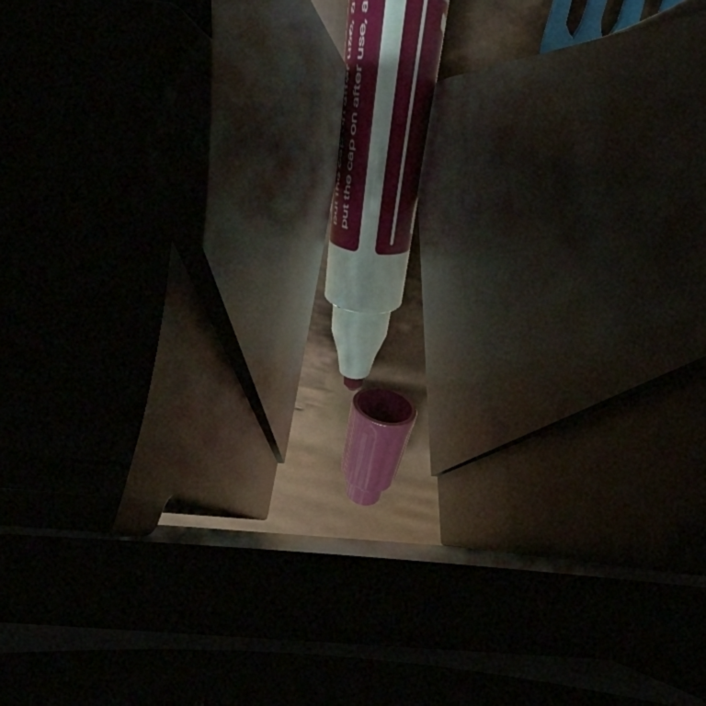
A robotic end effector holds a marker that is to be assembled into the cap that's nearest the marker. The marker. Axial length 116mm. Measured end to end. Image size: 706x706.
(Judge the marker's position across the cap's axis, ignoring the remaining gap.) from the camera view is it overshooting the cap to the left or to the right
to the left
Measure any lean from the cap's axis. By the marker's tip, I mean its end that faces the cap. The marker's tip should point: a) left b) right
a
